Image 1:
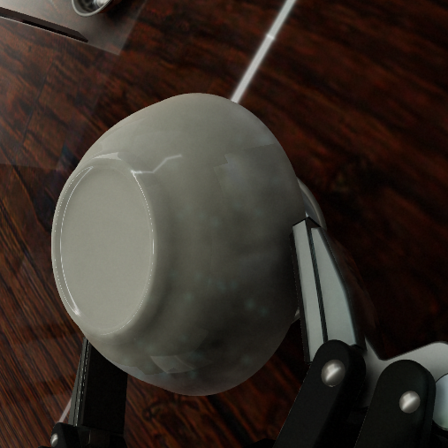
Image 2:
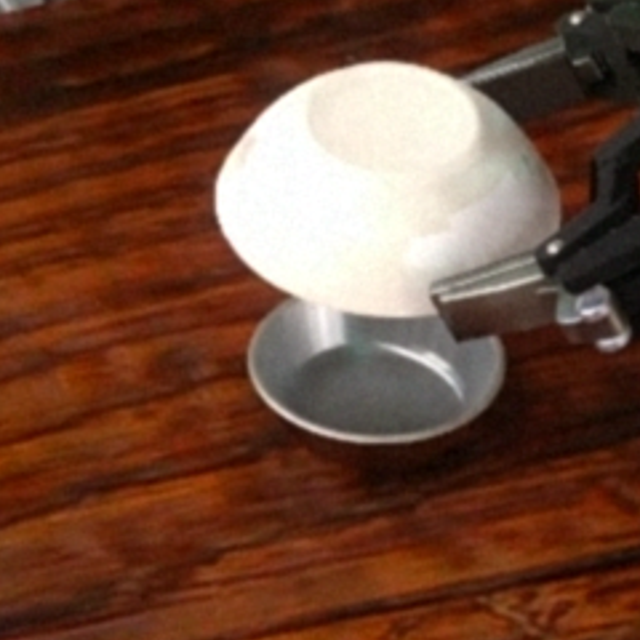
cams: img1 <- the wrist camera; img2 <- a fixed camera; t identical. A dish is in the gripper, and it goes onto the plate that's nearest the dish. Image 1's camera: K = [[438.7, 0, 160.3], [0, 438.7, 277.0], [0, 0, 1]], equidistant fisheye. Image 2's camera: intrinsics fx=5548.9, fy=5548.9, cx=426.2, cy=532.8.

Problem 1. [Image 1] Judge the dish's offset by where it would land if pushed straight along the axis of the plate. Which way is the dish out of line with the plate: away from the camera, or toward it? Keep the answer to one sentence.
It is out of line toward the camera.
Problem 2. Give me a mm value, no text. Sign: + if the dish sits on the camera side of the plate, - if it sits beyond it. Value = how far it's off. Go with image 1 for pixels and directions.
5.4
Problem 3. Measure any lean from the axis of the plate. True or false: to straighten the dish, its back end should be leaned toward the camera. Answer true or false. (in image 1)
true
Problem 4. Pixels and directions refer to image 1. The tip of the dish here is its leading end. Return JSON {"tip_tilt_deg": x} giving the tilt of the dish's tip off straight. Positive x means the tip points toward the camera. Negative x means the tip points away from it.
{"tip_tilt_deg": 2.5}
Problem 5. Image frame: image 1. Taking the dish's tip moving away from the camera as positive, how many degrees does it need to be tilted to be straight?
2.5°
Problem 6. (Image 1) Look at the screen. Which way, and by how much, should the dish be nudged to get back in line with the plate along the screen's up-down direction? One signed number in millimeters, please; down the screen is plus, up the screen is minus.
+1.0 mm
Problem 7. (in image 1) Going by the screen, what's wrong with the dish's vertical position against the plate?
It's high
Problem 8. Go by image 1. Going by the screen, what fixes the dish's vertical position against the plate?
Bring it lower
